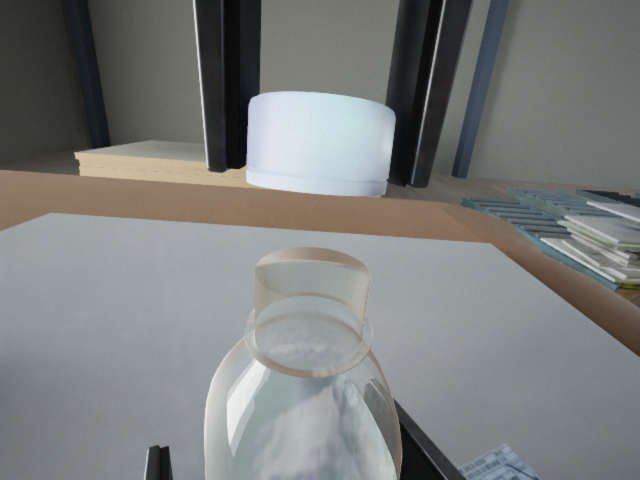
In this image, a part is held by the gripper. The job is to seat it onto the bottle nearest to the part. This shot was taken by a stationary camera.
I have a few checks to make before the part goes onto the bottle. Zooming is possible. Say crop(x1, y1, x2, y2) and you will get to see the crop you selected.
crop(170, 110, 470, 410)
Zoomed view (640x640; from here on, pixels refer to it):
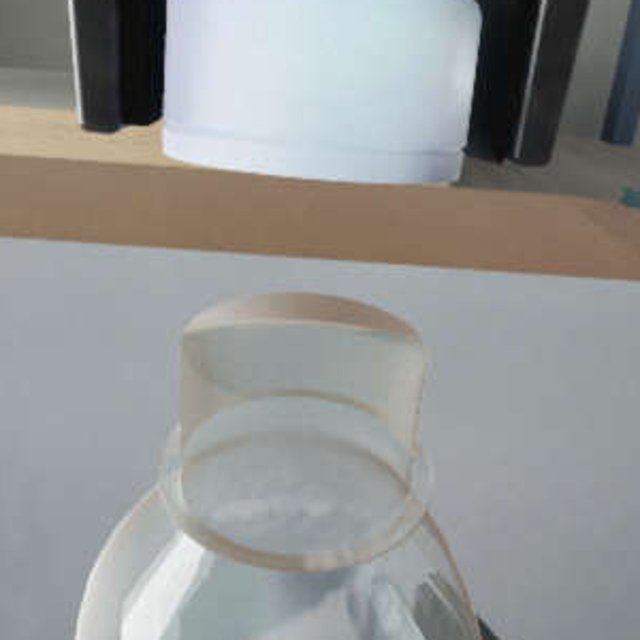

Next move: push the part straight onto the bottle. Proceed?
Not yet. Swing the part's upper end 7° nearer to the camera, pivoting on its leading end. Shift the part 0.8 mm to the right and 4.7 mm nearer to the camera. Then slide it straight on.
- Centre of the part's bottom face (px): (312, 162)
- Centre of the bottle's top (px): (305, 340)
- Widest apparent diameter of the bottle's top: 246 px
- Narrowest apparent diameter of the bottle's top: 113 px
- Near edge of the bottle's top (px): (301, 407)
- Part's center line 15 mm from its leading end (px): (322, 39)
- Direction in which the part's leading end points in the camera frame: [-0.09, 0.96, 0.25]
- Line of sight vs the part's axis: 85°
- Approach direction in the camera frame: [-0.07, 0.93, 0.37]
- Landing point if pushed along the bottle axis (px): (301, 324)
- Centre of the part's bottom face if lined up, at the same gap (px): (317, 171)
